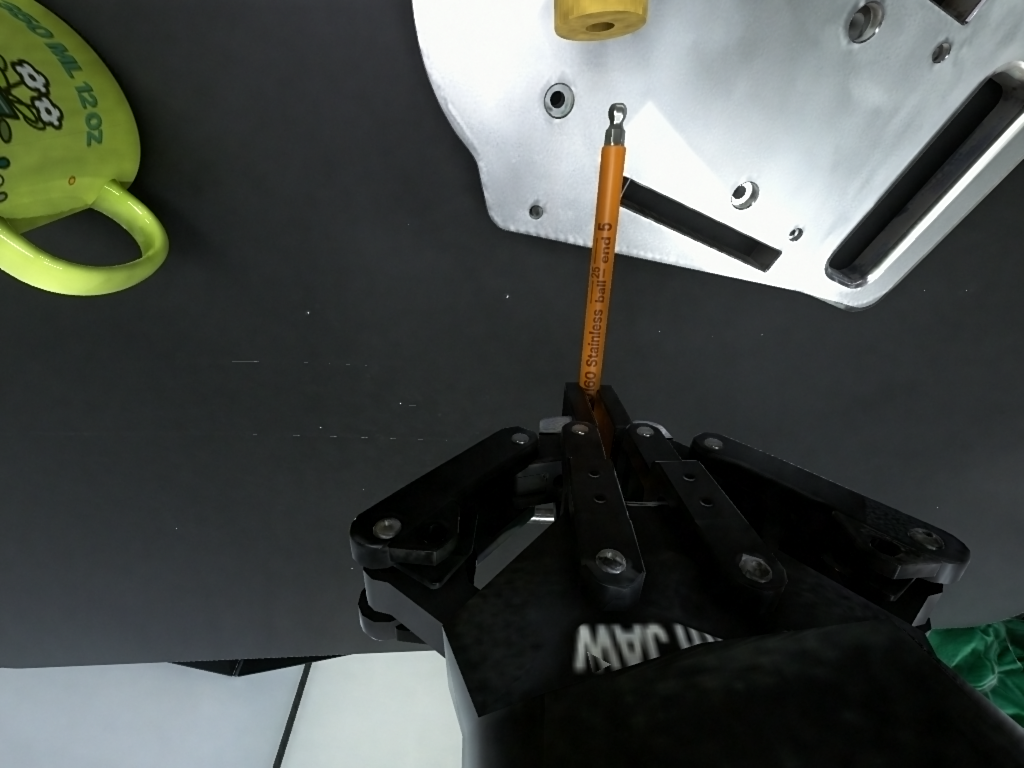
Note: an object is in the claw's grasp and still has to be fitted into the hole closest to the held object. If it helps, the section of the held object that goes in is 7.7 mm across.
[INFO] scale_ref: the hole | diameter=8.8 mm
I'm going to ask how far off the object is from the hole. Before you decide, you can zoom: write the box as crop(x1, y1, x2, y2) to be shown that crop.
crop(450, 0, 760, 310)
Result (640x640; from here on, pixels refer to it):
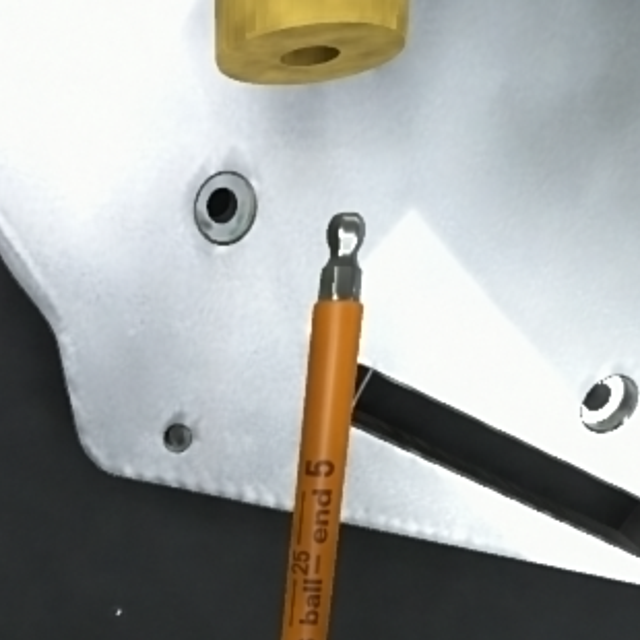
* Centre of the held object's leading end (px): x=347, y=214
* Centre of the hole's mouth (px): x=309, y=56
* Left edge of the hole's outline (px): x=279, y=60
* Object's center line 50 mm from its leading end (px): x=312, y=556
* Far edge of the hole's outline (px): x=310, y=65
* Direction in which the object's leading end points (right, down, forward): [0.03, -0.93, -0.37]
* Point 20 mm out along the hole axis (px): x=306, y=214
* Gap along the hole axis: 21 mm
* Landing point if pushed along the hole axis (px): x=354, y=35
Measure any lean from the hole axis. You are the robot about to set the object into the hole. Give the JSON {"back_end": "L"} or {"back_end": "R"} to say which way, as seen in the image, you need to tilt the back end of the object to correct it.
{"back_end": "R"}
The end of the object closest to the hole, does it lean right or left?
It leans right.
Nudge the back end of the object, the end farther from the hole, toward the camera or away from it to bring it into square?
Away from it
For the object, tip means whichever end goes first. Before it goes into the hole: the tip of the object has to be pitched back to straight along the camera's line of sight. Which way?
Toward the lens
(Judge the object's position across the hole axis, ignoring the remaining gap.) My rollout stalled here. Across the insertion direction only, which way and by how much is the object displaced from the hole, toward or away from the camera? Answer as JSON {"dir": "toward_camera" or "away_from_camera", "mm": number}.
{"dir": "toward_camera", "mm": 7}
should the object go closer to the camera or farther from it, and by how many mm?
farther from the camera, 7 mm
